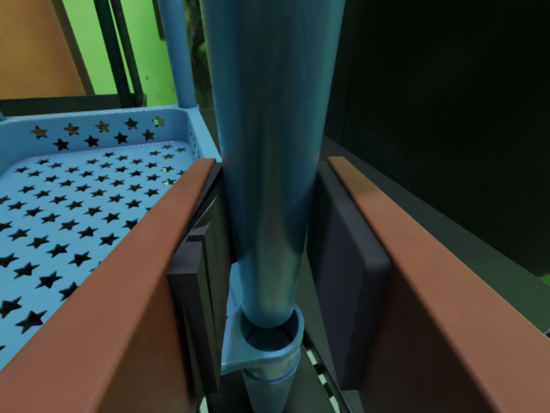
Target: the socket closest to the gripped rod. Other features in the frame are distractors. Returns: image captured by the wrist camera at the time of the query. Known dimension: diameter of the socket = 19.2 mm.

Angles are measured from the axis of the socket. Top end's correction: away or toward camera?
away
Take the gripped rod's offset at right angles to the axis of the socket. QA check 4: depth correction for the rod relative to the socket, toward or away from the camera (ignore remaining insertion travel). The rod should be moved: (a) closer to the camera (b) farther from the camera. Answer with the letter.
a
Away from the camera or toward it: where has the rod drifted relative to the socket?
Away from it
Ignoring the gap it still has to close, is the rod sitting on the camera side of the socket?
No
